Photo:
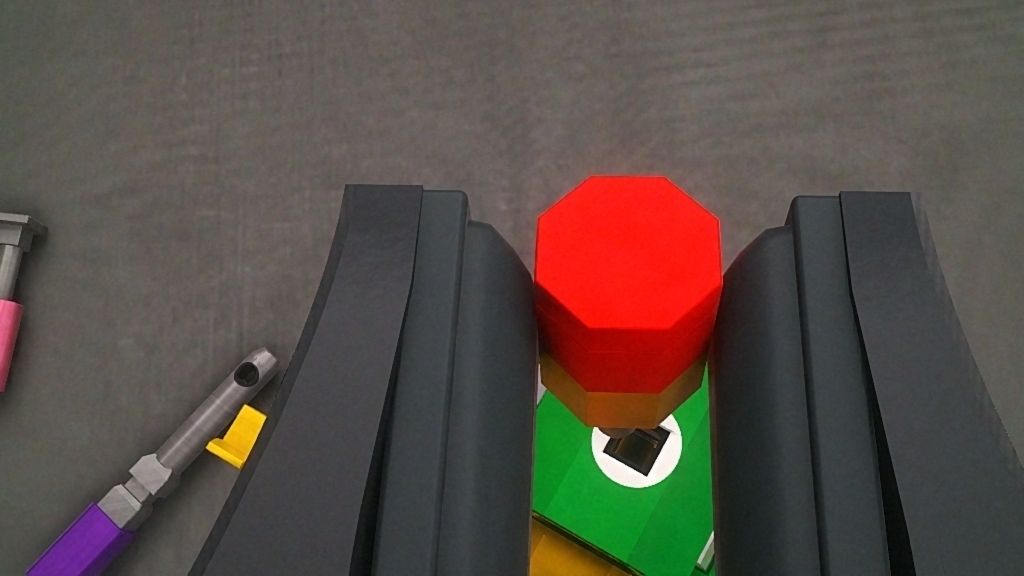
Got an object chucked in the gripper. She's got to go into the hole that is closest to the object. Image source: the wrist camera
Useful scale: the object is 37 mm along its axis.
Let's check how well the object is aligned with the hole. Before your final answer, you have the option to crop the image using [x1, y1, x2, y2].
[450, 230, 760, 540]
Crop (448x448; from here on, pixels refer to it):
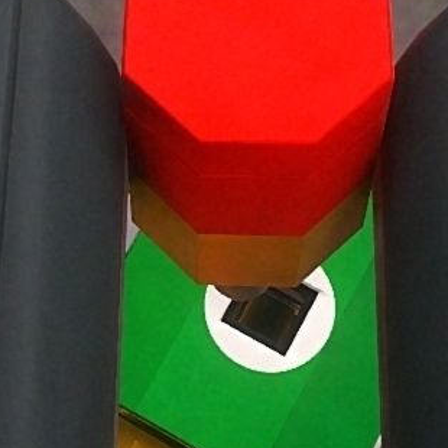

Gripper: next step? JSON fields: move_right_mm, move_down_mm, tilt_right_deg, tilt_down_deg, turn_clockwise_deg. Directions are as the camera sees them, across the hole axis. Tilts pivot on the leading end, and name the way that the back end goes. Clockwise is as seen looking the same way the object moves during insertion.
{"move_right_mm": 3.5, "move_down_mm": -1.7, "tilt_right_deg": -1, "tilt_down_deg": 17, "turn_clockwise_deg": 0}

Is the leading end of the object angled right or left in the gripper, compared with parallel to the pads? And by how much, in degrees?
0 degrees
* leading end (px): (240, 281)
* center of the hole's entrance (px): (270, 306)
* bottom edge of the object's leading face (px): (241, 308)
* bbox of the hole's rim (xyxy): [224, 261, 315, 352]
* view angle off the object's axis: 24 degrees
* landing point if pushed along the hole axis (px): (235, 323)
